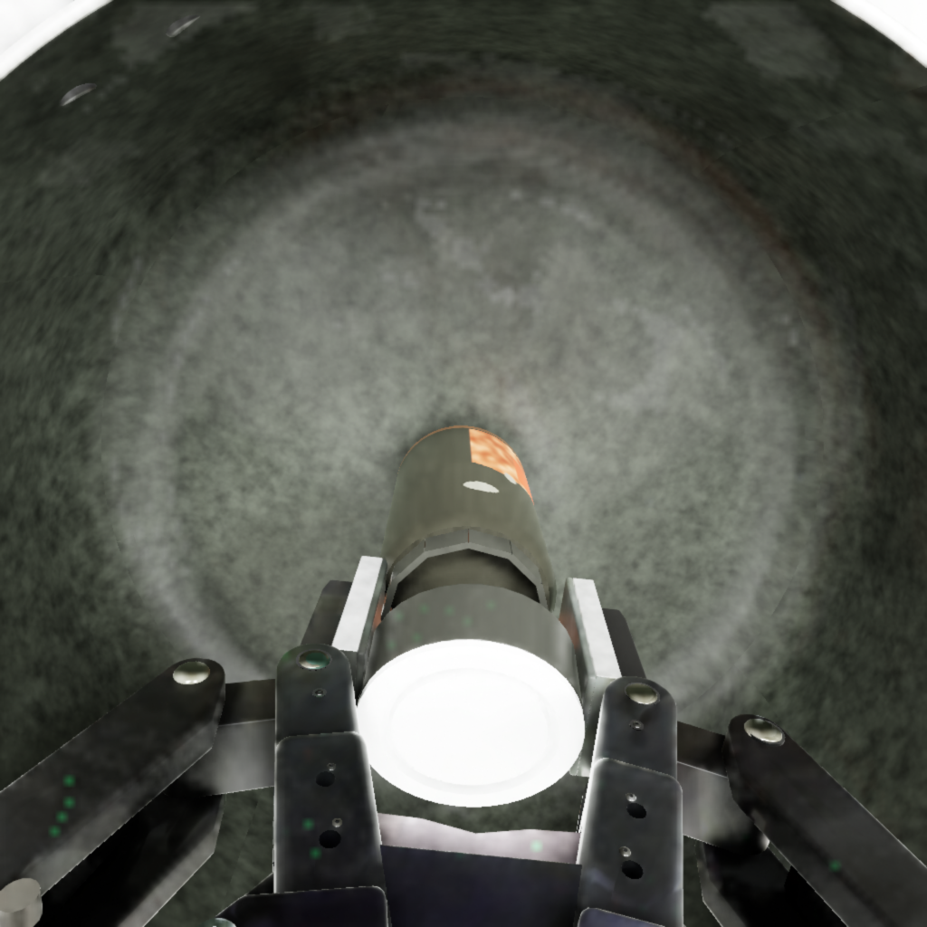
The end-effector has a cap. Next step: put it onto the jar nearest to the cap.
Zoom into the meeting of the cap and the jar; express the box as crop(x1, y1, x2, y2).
crop(330, 480, 710, 860)
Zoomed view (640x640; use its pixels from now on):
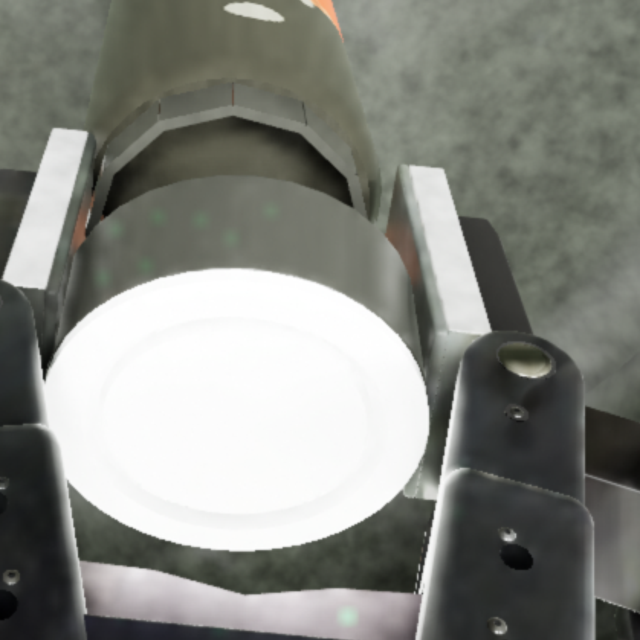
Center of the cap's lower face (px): [237, 312]
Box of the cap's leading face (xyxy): [63, 173, 413, 433]
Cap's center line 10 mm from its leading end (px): [235, 378]
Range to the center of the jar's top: 15.6 cm
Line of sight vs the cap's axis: 44.6°
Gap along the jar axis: 10.3 mm
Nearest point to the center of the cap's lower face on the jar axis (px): [230, 281]
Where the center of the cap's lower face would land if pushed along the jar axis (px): [235, 265]
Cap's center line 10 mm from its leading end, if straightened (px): [240, 365]
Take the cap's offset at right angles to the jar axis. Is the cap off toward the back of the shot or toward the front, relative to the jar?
Toward the back
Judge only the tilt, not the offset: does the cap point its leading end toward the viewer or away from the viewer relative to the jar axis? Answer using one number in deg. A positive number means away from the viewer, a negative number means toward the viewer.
-10.6
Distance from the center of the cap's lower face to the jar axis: 4.3 mm
